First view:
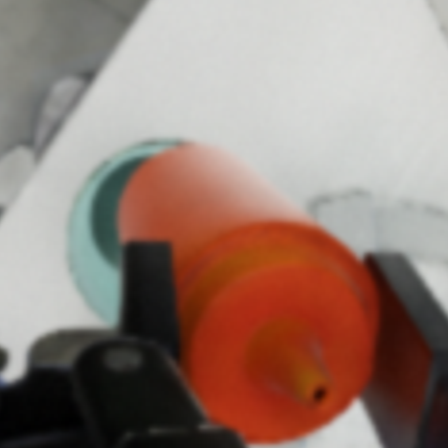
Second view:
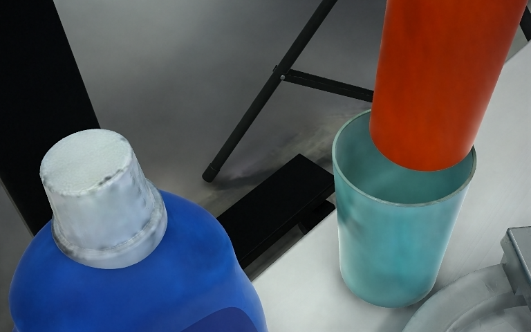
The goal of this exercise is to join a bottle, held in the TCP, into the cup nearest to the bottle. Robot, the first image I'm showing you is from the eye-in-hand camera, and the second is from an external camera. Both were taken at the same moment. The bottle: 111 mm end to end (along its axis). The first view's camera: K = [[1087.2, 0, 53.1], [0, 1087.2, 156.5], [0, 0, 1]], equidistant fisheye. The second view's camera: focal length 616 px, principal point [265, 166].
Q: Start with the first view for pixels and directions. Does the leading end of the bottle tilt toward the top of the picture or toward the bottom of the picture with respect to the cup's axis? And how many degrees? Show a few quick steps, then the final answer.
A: Leading end at [193, 218]
50 mm back along its center line: [232, 277]
If it were straight, that would be at [218, 243]
The difference has a component of 34.7 px toward the bottom of the picture
At about 5.59 px/mm, that's 34.7 / 5.59 = 6.2 mm
Its rear end leans asin(6.2 / 50) = 7° that way, so its leading end points toward the top of the picture
=> 7 degrees up

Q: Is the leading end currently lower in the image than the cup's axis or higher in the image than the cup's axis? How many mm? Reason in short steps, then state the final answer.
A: Leading end at [193, 218], cup at [169, 242]
Gap along the axis ≈ 4.4 mm
Pushed straight in, it lands at [191, 216]
Its miss has a component of 26.1 px toward the top of the picture
Scale that way ≈ 4.39 px/mm
Offset = 26.1 / 4.39 = 5.9 mm
=> 5.9 mm higher

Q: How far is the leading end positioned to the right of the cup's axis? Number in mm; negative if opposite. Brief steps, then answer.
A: Leading end at [193, 218], cup at [169, 242]
Gap along the axis ≈ 4.4 mm
Pushed straight in, it lands at [191, 216]
Its miss has a component of 22.4 px to the right
Scale that way ≈ 4.4 px/mm
Offset = 22.4 / 4.4 = 5.1 mm
=> 5.1

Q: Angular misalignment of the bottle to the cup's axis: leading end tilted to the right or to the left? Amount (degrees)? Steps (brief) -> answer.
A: Leading end at [193, 218]
50 mm back along its center line: [232, 277]
If it were straight, that would be at [218, 243]
The difference has a component of 15.0 px to the right
At about 5.58 px/mm, that's 15.0 / 5.58 = 2.7 mm
Its rear end leans asin(2.7 / 50) = 3° that way, so its leading end points to the left
=> 3 degrees left
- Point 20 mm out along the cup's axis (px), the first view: [175, 253]
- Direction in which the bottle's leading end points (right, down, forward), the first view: [-0.02, -0.16, 0.99]
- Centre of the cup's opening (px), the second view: [403, 151]
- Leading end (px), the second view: [420, 131]
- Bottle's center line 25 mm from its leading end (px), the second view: [434, 77]
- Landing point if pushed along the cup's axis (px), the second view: [419, 140]
